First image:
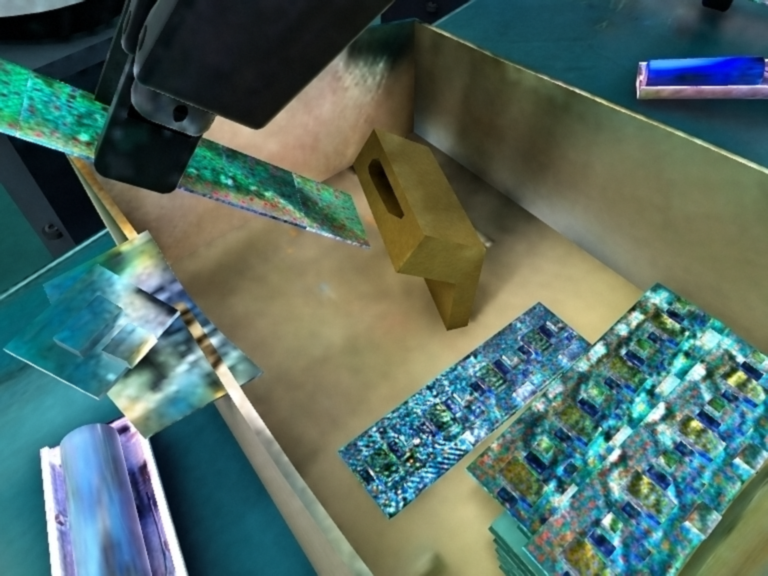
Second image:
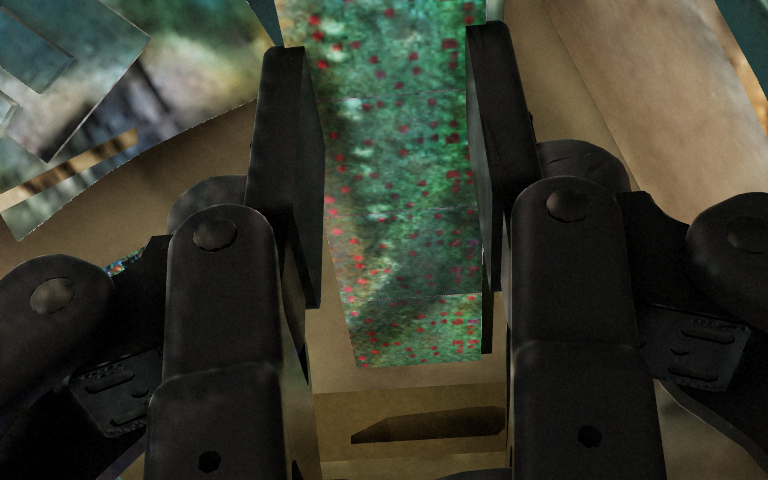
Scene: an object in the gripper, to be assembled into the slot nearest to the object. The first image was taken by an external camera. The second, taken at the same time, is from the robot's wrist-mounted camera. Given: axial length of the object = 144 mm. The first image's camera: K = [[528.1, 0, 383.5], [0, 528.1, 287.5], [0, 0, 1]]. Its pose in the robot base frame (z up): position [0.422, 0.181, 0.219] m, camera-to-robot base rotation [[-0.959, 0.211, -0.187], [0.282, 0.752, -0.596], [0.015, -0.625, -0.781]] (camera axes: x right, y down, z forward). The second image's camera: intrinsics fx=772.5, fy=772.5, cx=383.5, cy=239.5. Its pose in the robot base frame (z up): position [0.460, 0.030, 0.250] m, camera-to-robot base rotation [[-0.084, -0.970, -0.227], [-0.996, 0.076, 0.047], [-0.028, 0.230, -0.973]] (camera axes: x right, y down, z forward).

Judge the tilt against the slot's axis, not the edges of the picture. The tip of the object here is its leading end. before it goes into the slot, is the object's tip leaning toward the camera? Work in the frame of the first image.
no
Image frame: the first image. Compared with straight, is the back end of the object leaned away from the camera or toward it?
Toward the camera
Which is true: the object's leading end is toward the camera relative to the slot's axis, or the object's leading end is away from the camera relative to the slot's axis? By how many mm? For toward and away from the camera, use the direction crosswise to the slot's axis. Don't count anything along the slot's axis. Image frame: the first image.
Away, 9.5 mm
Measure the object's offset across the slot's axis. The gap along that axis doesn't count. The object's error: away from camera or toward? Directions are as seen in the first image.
Away from the camera.
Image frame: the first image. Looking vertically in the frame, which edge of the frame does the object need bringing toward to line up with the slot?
The top edge
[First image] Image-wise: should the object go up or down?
Up
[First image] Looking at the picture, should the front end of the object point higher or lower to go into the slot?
higher
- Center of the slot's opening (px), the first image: (384, 190)
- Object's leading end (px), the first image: (356, 220)
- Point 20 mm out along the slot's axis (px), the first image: (339, 177)
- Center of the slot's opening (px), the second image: (430, 424)
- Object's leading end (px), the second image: (424, 357)
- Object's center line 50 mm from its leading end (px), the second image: (411, 226)
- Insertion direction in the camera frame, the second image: [0.09, 0.72, 0.69]
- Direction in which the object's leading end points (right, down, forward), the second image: [0.09, 0.64, 0.76]
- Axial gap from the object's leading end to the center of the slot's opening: 3.1 mm
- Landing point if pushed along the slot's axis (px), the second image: (424, 365)
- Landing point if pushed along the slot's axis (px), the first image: (363, 222)
